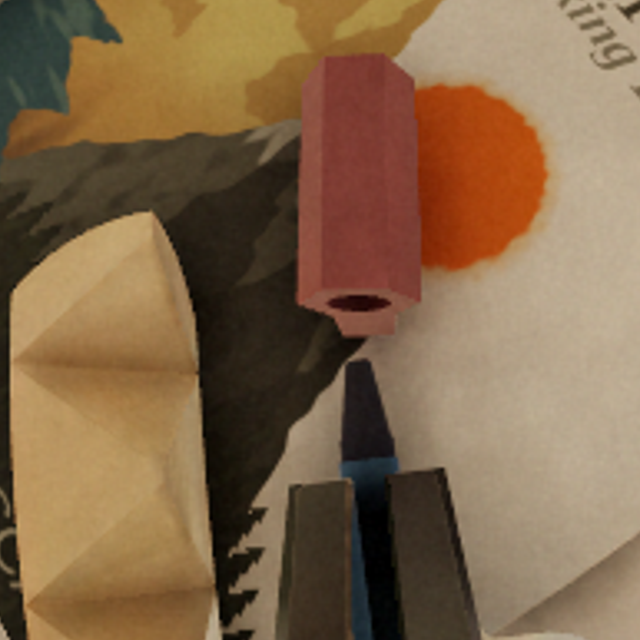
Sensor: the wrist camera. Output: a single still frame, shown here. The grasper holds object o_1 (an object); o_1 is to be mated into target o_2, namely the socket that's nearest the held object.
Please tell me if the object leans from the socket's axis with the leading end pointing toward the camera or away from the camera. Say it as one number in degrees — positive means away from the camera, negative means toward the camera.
-1
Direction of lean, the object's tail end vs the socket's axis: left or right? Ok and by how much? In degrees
right, 6 degrees
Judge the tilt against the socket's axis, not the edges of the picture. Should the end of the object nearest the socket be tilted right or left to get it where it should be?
right
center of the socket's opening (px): (358, 303)
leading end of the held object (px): (357, 360)
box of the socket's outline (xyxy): [326, 295, 391, 311]
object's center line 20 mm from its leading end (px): (374, 514)
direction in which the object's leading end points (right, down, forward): [-0.10, -0.98, 0.19]
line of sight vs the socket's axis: 75 degrees
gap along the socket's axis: 8 mm
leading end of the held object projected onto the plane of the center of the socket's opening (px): (357, 300)
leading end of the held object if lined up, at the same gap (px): (358, 363)
